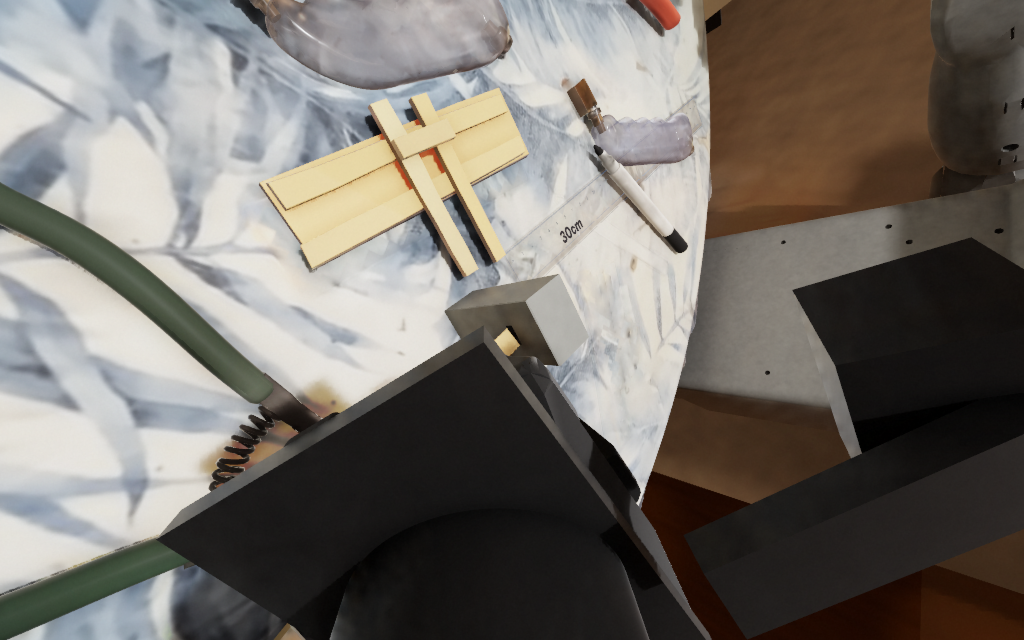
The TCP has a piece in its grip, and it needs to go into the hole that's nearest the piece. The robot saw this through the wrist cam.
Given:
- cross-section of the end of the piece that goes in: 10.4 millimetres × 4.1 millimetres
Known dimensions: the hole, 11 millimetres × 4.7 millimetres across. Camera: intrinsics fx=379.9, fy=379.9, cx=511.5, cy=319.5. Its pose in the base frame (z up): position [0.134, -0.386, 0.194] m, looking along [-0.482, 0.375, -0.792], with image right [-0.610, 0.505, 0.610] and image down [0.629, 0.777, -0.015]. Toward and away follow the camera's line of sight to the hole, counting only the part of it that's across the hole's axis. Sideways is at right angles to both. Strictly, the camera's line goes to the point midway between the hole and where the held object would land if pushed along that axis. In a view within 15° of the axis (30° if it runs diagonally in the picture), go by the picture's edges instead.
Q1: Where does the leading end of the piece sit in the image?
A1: [513, 336]
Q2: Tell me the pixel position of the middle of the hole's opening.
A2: [513, 335]
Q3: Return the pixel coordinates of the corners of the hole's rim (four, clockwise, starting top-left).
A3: [505, 325], [511, 325], [522, 345], [516, 345]
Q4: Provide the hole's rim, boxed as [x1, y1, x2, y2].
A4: [505, 325, 522, 345]
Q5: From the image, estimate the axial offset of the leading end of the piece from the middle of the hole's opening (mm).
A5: 0.8 mm
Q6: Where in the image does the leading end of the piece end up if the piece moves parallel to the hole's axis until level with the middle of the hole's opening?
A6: [514, 335]
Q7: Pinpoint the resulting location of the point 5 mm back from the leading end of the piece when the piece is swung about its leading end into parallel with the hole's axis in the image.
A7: [506, 343]
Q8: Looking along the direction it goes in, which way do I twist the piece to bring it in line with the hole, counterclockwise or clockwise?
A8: Twist it 20° clockwise.
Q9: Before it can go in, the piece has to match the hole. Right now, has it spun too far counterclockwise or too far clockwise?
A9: counterclockwise
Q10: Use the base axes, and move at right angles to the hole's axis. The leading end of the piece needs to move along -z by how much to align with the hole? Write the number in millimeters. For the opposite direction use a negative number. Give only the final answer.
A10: 0.3
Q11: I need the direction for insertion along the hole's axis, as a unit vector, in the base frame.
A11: [-0.99, 0.11, 0.00]
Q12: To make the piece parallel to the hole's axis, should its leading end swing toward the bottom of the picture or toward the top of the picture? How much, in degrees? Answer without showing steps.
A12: Down, 4 degrees
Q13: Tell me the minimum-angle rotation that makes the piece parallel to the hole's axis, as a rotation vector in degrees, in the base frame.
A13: [-1, -6, -6]
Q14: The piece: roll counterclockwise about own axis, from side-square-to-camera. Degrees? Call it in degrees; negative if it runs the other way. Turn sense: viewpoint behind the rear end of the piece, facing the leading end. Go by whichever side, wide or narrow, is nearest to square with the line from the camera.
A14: -4
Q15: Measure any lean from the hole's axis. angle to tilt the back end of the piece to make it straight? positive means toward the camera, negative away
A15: +8°
